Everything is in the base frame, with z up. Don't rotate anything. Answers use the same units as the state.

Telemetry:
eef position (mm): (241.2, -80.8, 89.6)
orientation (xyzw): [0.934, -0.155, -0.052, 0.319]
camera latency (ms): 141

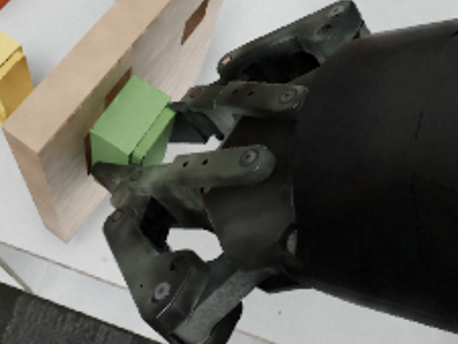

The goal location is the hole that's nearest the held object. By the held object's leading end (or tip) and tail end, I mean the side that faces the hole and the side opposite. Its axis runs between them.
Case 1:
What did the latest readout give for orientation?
[0.934, -0.155, -0.052, 0.319]
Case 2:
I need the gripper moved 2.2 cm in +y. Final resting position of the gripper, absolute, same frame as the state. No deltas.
(241.2, -58.8, 89.6)
